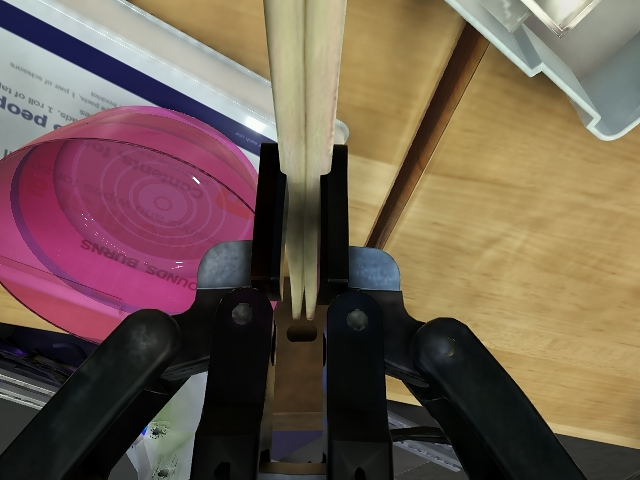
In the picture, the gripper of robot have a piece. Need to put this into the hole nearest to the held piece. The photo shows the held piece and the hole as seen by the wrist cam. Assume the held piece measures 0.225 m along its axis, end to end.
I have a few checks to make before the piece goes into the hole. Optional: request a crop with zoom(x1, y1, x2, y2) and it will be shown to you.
zoom(240, 260, 340, 360)
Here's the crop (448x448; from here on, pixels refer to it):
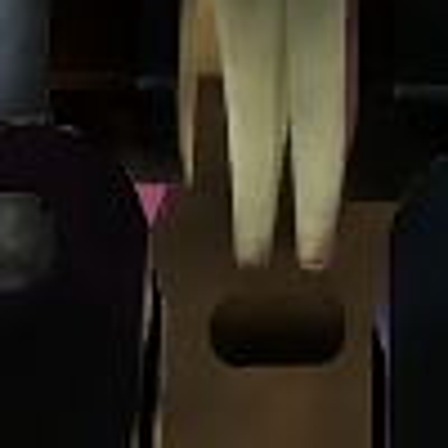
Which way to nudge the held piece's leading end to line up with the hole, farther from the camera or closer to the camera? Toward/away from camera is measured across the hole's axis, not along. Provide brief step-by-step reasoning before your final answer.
Leading end at [283, 257], hole at [277, 329]
Gap along the axis ≈ 1.6 mm
Pushed straight in, it lands at [285, 263]
Its miss has a component of 63.4 px farther from the camera
Scale that way ≈ 8.43 px/mm
Offset = 63.4 / 8.43 = 7.5 mm
So: Closer
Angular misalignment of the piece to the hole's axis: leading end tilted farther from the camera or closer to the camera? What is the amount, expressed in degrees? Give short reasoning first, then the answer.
Leading end at [283, 257]
50 mm back along its center line: [287, 109]
If it were straight, that would be at [243, 32]
The difference has a component of 79.8 px closer to the camera
At about 9.64 px/mm, that's 79.8 / 9.64 = 8.3 mm
Its rear end leans asin(8.3 / 50) = 10° that way, so its leading end points farther from the camera
So: Farther, 10 deg
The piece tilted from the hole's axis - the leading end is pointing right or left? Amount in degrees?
Left, 3 deg
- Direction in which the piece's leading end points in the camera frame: [-0.04, 0.41, 0.91]
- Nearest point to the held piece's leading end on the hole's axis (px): [276, 323]
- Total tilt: 10 deg
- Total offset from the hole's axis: 7.8 mm
